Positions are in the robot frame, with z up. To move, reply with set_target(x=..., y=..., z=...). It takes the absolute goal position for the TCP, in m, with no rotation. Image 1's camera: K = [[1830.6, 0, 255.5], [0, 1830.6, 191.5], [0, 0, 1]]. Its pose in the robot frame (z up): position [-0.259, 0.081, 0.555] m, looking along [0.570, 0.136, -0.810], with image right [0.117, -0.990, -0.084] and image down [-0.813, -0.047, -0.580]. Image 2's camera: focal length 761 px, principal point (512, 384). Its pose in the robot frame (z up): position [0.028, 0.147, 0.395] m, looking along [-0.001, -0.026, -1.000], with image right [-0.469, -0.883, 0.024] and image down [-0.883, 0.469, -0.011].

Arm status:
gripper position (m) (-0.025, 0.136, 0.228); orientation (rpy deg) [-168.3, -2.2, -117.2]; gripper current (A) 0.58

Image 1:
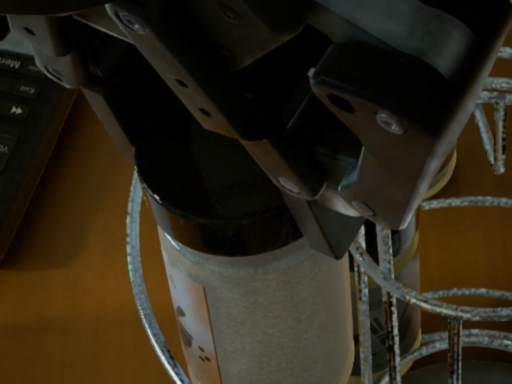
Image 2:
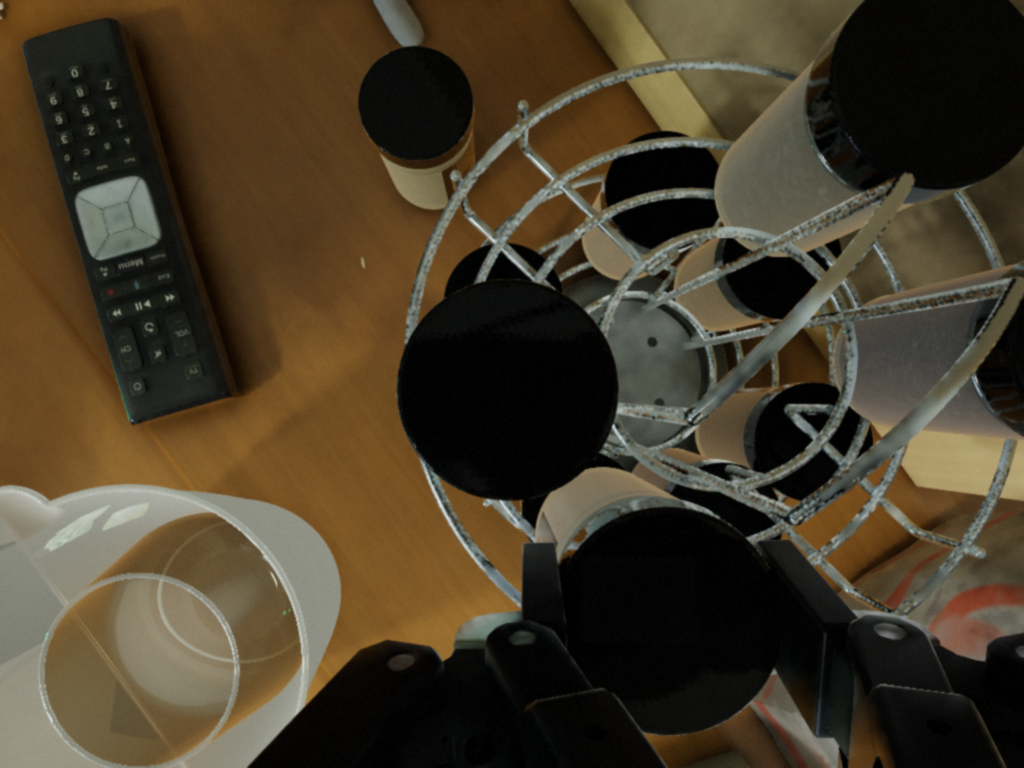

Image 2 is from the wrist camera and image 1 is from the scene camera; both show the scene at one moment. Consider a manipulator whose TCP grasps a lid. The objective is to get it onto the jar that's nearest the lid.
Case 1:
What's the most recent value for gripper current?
0.58 A
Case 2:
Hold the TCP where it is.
set_target(x=-0.025, y=0.136, z=0.228)
